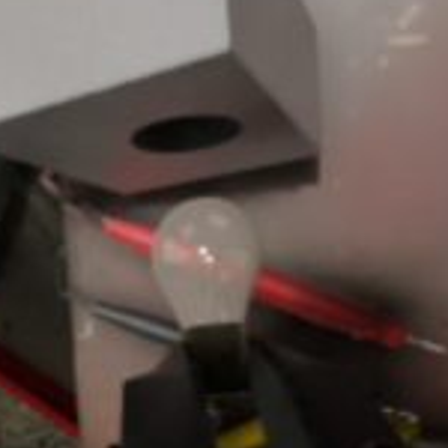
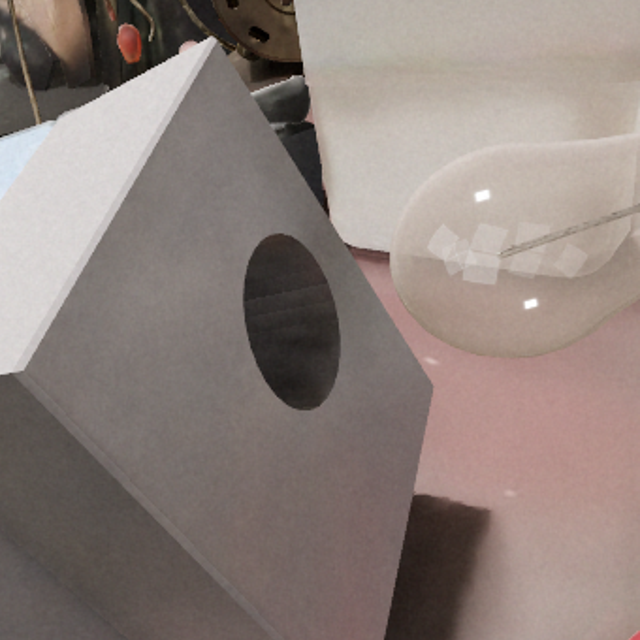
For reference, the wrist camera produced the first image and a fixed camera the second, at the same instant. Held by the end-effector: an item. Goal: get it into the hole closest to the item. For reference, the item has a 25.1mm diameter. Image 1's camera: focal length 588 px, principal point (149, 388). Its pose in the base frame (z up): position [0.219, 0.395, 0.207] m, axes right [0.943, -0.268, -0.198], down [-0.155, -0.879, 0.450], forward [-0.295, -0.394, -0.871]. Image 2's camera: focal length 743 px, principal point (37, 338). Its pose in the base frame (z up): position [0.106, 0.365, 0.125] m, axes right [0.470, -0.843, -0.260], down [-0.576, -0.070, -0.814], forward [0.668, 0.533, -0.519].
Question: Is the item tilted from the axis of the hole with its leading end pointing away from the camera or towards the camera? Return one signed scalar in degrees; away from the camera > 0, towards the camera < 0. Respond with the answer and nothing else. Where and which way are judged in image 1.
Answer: 8

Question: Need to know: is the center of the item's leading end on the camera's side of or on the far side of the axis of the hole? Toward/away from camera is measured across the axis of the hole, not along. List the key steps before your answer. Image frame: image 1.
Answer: Image 1: leading end at (201, 200), hole at (186, 135)
Image 2: leading end at (404, 286), hole at (295, 321)
Let g be the gap along the axis, d the offset away from image 1's camera, and s the offset to the right in image 1
s ≈ 2.4 mm
In image 1 it looks 14.0 mm out along the axis: 0.96 g + 0.29 d = 14.0
In image 2 it looks -1.9 mm across the axis (down is positive): 0.94 d - 0.34 s = -1.9
Solving: g = 14.9 mm, d = -1.2 mm
Answer: Camera's side

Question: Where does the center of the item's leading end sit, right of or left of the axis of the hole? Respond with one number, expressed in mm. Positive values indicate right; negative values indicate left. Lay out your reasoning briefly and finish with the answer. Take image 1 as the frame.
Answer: Leading end at (201, 200), hole at (186, 135)
Gap along the axis ≈ 15.0 mm
Pushed straight in, it lands at (196, 132)
Its miss has a component of 10.5 px right
Scale that way ≈ 4.43 px/mm
Offset = 10.5 / 4.43 = 2.4 mm
Answer: 2.4
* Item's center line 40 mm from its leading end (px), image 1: (217, 374)
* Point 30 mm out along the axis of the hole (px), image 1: (196, 268)
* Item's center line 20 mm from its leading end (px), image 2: (579, 227)
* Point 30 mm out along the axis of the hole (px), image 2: (534, 277)
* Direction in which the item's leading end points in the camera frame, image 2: [-0.60, 0.27, 0.75]
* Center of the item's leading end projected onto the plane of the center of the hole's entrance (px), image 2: (299, 307)
